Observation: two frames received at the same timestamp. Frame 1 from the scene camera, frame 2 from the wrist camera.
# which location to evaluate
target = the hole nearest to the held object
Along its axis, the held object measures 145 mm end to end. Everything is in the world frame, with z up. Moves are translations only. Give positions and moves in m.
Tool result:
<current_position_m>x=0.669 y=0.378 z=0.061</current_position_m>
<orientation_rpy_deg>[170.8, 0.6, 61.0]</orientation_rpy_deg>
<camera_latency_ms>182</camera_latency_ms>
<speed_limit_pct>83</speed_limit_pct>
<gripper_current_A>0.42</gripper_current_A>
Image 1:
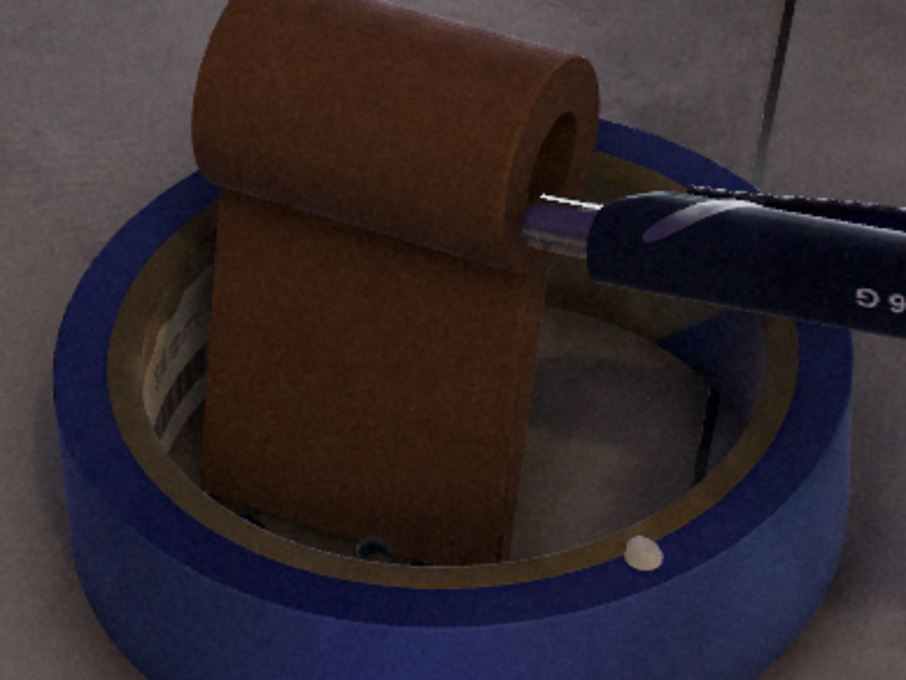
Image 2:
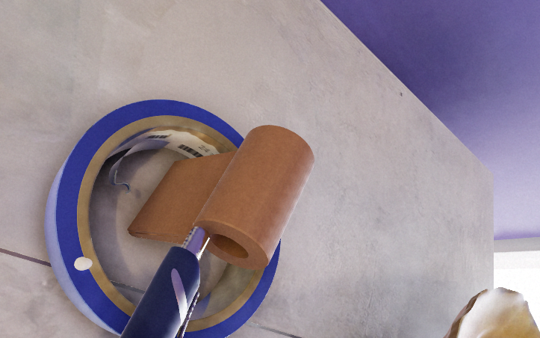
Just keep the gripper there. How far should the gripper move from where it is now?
x=0.000 y=0.000 z=0.000
